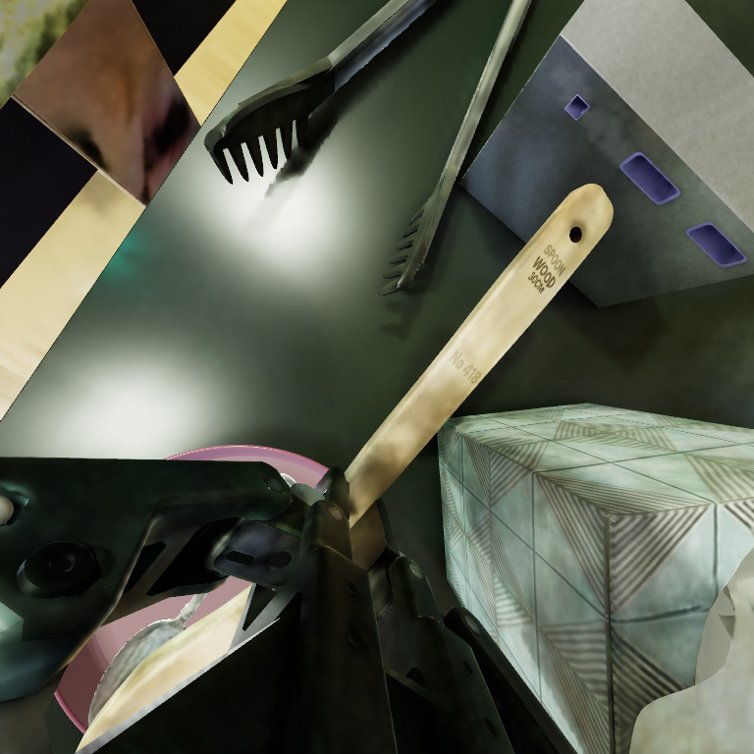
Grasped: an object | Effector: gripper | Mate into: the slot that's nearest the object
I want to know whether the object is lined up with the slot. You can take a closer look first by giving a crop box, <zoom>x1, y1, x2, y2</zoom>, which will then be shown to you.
<zoom>384, 40, 754, 410</zoom>
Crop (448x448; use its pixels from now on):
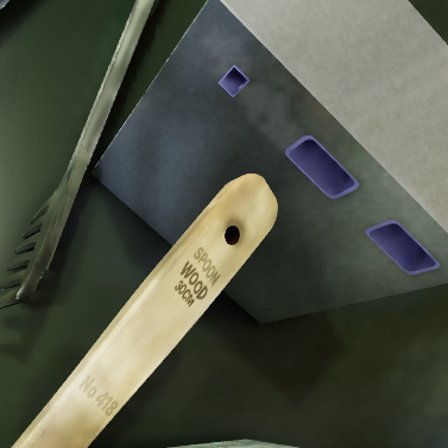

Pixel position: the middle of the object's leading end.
[261, 190]

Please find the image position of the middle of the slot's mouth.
[321, 168]

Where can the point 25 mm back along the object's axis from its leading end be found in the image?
[216, 246]

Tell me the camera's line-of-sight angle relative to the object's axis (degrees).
46

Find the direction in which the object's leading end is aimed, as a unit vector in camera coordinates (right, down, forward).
[0.64, -0.77, 0.04]

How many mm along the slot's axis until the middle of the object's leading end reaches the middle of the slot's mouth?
21 mm

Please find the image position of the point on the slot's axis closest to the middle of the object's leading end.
[287, 216]

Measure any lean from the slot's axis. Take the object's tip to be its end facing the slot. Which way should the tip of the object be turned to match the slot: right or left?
Left

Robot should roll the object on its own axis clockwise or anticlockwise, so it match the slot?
anticlockwise

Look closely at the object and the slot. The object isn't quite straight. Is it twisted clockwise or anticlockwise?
clockwise

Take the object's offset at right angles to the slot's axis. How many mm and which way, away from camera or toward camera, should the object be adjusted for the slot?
6 mm away from the camera.

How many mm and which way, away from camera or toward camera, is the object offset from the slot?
6 mm toward the camera.

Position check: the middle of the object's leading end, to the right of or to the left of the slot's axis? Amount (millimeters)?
12 mm left
